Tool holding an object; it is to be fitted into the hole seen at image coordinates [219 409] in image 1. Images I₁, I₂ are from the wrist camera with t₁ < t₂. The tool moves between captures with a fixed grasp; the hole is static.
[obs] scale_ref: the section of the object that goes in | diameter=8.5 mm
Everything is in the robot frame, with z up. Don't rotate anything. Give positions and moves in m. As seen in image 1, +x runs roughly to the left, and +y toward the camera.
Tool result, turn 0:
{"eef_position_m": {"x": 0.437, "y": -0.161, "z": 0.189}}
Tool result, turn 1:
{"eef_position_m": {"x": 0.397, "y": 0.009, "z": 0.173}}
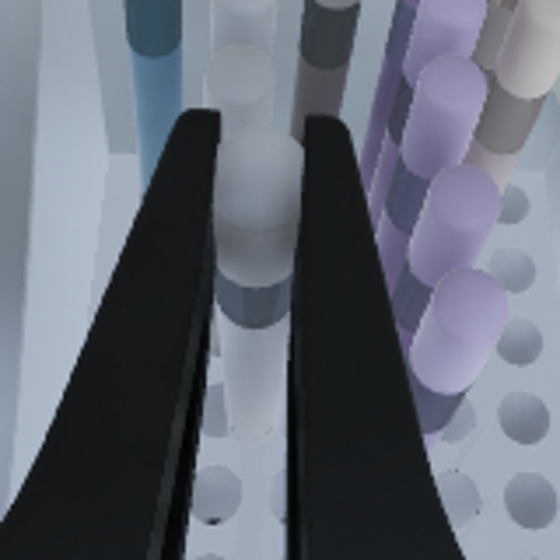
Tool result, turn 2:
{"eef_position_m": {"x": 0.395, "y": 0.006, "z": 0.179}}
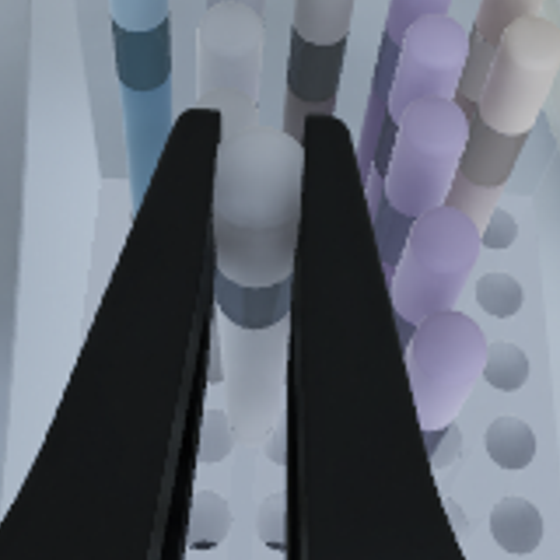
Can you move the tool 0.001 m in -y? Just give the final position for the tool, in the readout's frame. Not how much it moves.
{"x": 0.395, "y": 0.005, "z": 0.179}
